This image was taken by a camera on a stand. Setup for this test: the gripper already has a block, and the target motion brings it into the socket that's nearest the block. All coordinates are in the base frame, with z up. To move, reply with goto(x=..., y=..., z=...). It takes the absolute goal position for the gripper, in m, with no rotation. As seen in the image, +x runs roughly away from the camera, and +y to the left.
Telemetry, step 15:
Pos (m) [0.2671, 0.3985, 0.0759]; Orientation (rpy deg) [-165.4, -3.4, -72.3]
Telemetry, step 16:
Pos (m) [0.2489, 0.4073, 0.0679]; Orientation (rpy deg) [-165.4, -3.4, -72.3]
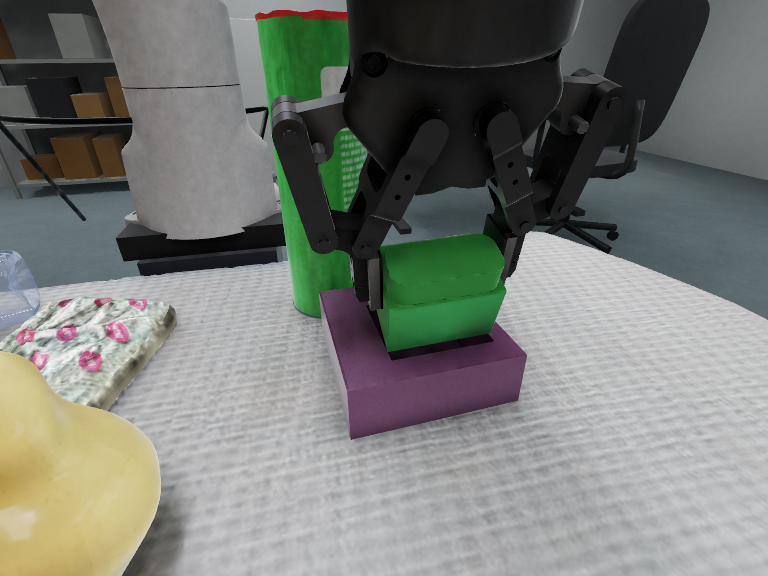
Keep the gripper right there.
goto(x=0.2489, y=0.4073, z=0.0679)

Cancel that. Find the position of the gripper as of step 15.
[0.2671, 0.3985, 0.0759]

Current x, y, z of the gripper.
[0.2489, 0.4073, 0.0679]

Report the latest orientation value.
[-165.4, -3.4, -72.3]
